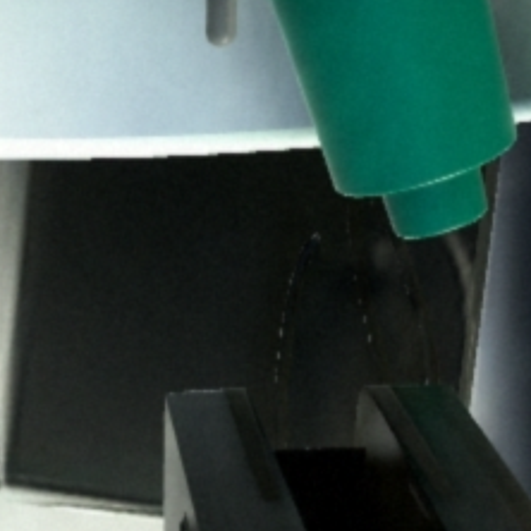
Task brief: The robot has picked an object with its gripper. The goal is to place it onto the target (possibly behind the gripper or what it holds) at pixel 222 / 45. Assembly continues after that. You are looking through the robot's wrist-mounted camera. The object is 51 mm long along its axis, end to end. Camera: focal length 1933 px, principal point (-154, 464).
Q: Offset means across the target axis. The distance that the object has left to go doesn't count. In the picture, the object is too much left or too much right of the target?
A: Too much right

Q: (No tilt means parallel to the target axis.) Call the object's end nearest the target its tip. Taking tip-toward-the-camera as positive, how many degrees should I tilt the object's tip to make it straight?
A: 3 degrees

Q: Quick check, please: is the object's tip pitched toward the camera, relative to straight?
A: No
